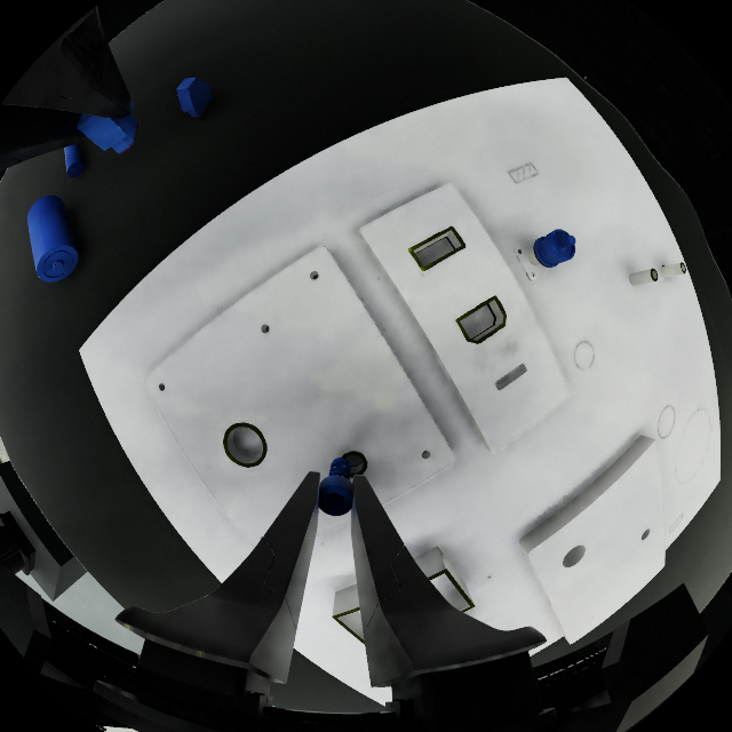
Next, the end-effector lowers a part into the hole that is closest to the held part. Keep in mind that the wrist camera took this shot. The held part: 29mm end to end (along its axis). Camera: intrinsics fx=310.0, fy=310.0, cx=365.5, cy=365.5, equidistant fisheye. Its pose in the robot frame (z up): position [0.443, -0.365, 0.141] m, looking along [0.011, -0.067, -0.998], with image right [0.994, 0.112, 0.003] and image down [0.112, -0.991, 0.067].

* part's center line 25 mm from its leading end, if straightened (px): (335, 492)

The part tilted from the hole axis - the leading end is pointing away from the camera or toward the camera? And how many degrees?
toward, 4°

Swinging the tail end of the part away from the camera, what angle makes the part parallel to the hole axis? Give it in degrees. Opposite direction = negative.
-4
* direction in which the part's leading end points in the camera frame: [0.00, -0.13, 0.99]
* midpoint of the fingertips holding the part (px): (333, 482)
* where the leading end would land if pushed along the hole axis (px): (341, 461)

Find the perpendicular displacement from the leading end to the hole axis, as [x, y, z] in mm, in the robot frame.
[5.0, -0.7, 0.0]
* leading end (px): (341, 465)
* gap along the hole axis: 4.5 mm
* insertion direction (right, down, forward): [0.00, -0.07, 1.00]

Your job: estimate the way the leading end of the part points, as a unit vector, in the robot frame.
[0.00, 0.06, -1.00]
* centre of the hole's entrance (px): (353, 464)
